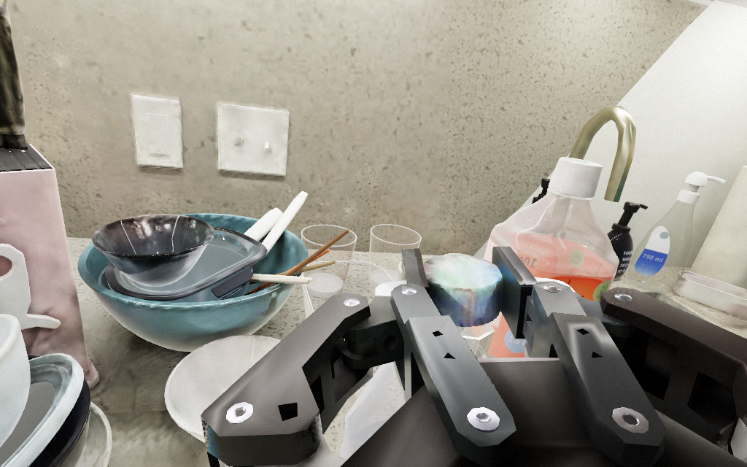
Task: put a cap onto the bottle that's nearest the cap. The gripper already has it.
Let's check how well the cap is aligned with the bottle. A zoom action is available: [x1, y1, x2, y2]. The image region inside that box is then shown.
[370, 220, 520, 370]
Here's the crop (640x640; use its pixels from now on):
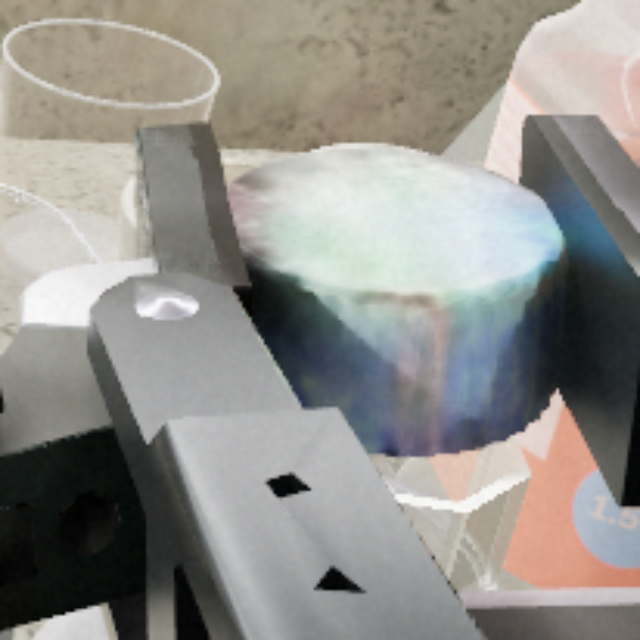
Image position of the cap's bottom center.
(376, 361)
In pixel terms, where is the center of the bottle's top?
(386, 421)
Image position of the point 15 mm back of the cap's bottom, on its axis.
(385, 223)
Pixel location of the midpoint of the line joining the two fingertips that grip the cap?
(360, 209)
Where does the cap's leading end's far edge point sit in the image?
(398, 283)
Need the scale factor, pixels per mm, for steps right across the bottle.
10.6
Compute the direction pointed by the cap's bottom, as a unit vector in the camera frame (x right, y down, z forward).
[0.02, 0.94, 0.35]
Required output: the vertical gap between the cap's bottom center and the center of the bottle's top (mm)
5.3 mm
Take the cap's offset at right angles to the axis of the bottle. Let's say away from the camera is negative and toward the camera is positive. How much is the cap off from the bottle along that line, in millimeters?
-1.4 mm
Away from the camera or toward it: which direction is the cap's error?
Away from the camera.
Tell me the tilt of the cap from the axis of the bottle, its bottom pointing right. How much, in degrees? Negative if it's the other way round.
9.5
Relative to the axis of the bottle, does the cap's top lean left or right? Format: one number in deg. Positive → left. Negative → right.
9.5
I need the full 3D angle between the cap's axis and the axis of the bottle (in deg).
9.7 degrees
